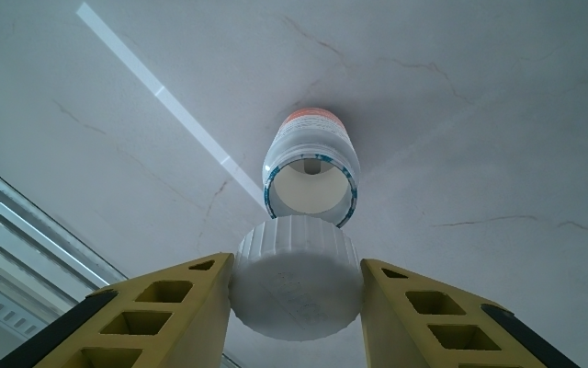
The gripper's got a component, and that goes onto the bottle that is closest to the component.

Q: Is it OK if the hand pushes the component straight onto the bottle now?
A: Not yet. Tilt the component's back end 3.6° left and 4.7° towards the camera, pivoting on its leading end. Shift the component 3.3 mm right and 16.4 mm towards the camera. Then push it straight on.
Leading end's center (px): [296, 264]
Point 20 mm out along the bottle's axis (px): [309, 227]
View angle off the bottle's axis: 27.2°
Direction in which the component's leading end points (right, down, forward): [0.01, -0.49, 0.87]
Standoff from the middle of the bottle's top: 18.0 mm
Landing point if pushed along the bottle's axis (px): [299, 234]
